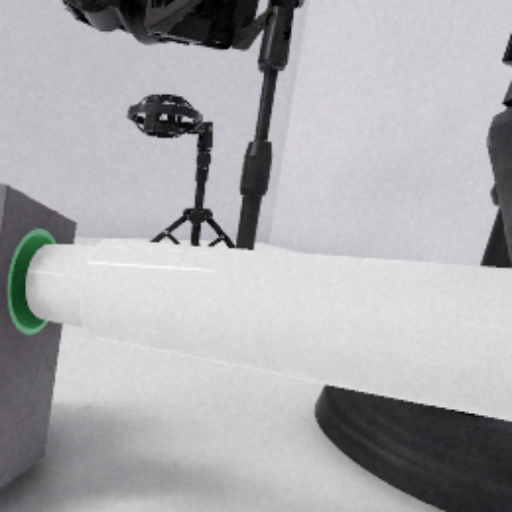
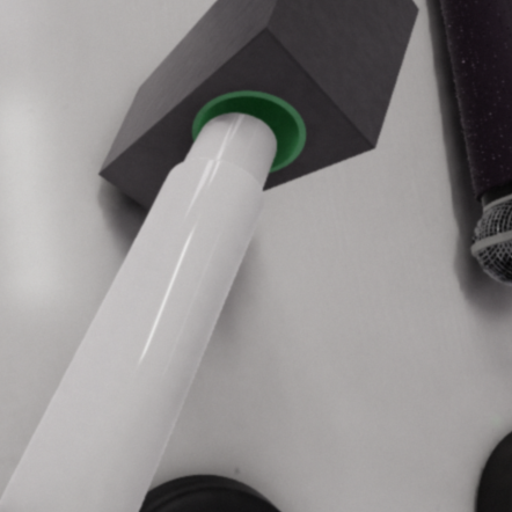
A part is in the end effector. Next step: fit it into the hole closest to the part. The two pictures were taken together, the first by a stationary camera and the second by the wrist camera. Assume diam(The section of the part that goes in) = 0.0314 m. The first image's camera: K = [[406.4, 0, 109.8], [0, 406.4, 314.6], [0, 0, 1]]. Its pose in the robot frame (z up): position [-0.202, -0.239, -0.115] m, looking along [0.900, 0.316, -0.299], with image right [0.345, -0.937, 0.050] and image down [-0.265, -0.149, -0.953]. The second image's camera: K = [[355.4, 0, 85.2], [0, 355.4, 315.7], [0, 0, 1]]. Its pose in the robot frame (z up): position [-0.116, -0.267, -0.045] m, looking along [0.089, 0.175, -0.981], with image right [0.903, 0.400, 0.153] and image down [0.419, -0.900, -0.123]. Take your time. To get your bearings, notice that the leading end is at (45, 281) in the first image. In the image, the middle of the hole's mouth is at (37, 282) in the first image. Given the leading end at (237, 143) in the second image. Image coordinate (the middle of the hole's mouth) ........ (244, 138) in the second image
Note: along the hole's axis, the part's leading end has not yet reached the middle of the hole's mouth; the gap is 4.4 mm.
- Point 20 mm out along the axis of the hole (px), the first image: (91, 290)
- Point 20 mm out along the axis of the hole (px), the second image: (225, 187)
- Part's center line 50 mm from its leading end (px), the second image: (177, 272)
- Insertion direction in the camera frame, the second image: [0.40, -0.90, 0.18]
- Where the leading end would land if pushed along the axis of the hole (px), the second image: (241, 132)
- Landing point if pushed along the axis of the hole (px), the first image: (34, 280)
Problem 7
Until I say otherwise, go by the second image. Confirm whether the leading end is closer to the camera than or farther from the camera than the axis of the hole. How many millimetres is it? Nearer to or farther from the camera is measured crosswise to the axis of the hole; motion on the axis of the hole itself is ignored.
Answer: Closer, 1.9 mm
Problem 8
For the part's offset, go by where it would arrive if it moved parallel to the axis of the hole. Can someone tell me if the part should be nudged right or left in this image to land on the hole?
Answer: It should be nudged right.
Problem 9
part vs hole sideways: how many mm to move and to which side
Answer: 1.7 mm, right
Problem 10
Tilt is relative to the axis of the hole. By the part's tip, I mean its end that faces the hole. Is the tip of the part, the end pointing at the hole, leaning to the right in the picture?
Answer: Yes
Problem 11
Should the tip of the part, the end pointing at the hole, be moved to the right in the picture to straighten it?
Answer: No
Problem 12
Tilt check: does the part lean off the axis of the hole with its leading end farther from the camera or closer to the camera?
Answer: Farther
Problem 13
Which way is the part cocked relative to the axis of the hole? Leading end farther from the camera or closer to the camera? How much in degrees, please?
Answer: Farther, 1.9°
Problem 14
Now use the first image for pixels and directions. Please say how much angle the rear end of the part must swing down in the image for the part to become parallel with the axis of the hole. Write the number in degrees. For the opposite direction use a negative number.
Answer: +0.1
